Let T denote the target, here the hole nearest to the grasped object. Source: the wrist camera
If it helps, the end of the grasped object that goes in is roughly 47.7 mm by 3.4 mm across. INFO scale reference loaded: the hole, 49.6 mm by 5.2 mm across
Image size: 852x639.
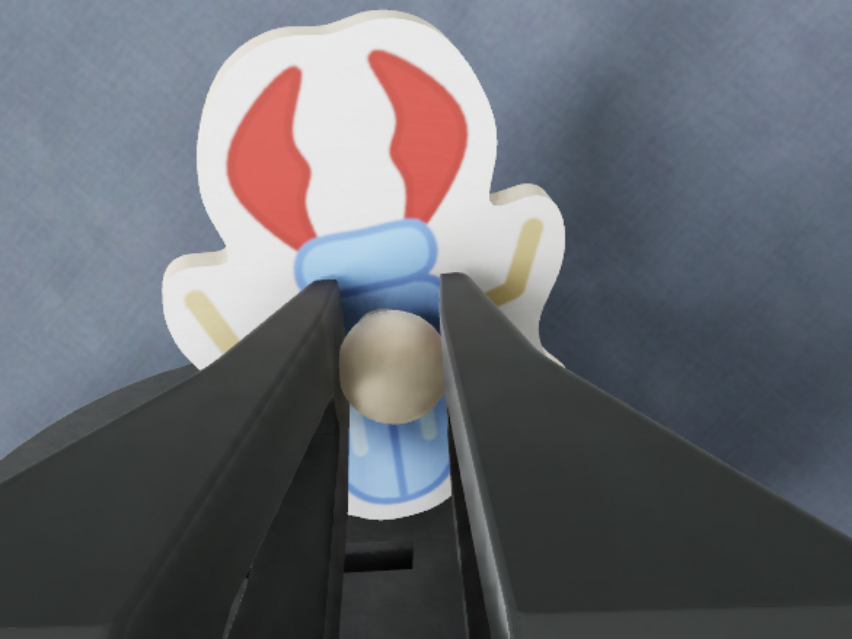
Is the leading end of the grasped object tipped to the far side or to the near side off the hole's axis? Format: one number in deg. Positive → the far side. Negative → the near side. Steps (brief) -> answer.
Leading end at (405, 510)
50 mm back along its center line: (349, 166)
If it were straight, that would be at (348, 173)
The difference has a component of 7.4 px to the far side
At about 4.15 px/mm, that's 7.4 / 4.15 = 1.8 mm
Its tail end leans asin(1.8 / 50) = 2° that way, so its leading end points to the near side
Final answer: -2
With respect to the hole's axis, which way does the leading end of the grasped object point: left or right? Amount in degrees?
0°
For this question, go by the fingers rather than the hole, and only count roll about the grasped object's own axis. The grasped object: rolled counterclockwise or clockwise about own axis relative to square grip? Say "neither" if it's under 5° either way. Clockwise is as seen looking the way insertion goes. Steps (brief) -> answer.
Across its leading end, its midline runs from (277, 540) to (529, 480)
Square in the fingers, that would run from (278, 519) to (535, 500)
So it's rolled about 13° counterclockwise
Final answer: Counterclockwise
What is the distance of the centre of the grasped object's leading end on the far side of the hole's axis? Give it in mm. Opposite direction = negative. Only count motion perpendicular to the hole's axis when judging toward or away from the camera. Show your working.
Leading end at (405, 510), hole at (232, 564)
Gap along the axis ≈ 7.0 mm
Pushed straight in, it lands at (411, 548)
Its miss has a component of 28.7 px to the near side
Scale that way ≈ 5.46 px/mm
Offset = 28.7 / 5.46 = 5.3 mm
Final answer: -5.3
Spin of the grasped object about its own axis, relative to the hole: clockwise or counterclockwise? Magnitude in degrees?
14° counterclockwise
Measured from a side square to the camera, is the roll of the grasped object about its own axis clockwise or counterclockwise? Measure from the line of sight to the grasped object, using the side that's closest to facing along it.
Counterclockwise
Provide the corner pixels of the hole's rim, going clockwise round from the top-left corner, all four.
(65, 560), (413, 539), (412, 569), (53, 589)
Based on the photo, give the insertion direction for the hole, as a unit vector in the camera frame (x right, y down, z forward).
[0.14, 0.86, 0.50]
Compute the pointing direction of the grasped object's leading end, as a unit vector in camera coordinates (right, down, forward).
[0.14, 0.87, 0.46]
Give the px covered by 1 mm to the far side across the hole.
5.4
